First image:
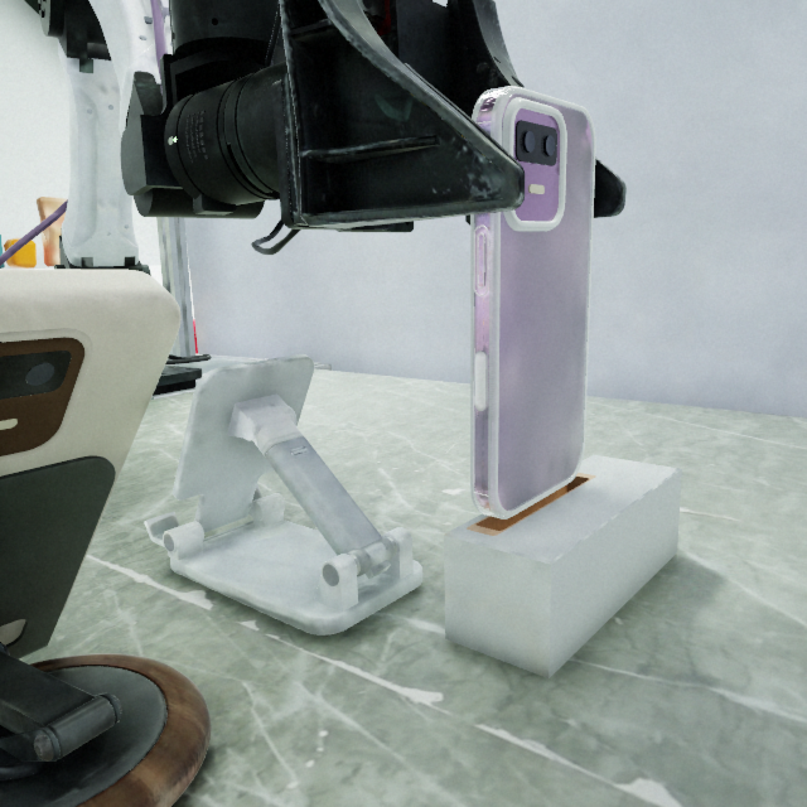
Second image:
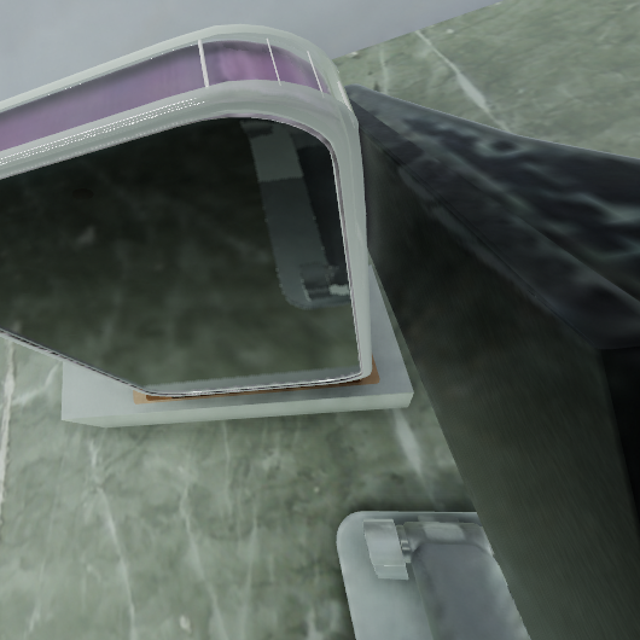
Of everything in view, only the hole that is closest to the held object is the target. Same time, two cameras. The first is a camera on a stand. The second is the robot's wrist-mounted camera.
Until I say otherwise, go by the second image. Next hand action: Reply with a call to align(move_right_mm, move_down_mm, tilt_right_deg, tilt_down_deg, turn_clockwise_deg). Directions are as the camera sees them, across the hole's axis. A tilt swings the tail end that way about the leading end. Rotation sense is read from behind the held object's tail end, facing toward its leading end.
align(-3.8, -0.5, -1, 1, 0)
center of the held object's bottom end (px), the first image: (532, 497)
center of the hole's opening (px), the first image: (537, 499)
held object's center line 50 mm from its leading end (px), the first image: (534, 376)
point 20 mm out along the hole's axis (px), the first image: (538, 452)
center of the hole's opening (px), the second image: (242, 375)
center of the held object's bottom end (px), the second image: (252, 375)
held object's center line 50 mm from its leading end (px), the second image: (216, 343)
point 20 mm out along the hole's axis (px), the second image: (229, 365)
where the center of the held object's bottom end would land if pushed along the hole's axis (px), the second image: (253, 376)
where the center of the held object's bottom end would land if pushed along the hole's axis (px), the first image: (531, 502)

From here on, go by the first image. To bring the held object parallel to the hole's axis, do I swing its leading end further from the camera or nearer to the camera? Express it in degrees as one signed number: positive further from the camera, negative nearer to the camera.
-1

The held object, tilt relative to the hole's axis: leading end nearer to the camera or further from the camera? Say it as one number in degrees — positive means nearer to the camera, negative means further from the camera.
-1
